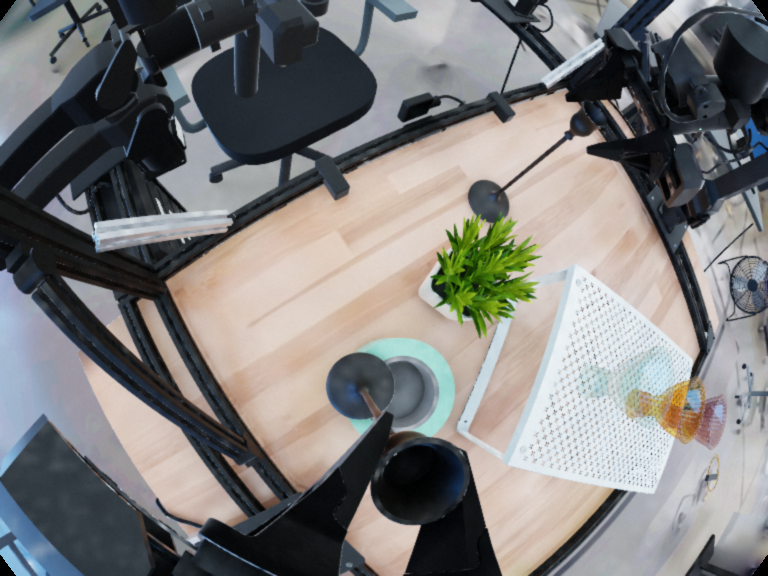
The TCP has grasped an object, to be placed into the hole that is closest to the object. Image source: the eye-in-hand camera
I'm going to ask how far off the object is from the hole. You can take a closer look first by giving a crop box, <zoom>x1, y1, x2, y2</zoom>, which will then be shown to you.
<zoom>230, 260, 480, 510</zoom>
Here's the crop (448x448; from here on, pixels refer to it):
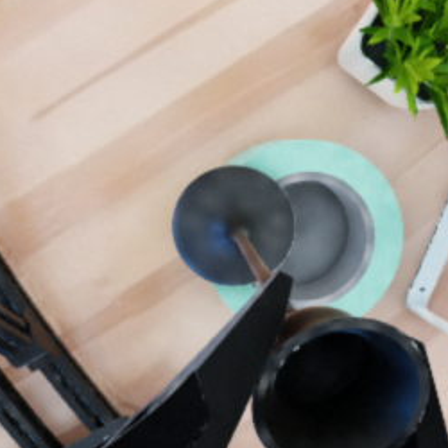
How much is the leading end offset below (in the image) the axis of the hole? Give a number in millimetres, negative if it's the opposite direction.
-11
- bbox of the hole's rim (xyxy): [246, 180, 366, 300]
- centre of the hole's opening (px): (307, 241)
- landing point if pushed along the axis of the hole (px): (233, 225)
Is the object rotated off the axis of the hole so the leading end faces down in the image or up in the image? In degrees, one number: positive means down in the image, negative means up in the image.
0
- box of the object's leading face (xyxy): [172, 165, 294, 284]
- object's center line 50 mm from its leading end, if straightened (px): (245, 241)
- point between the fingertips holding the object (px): (339, 315)
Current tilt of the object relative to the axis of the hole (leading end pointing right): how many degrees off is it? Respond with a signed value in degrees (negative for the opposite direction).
2
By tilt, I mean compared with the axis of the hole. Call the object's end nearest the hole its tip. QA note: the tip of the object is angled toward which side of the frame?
Right
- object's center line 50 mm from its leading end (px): (242, 240)
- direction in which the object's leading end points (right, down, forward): [-0.16, 0.16, 0.98]
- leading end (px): (233, 225)
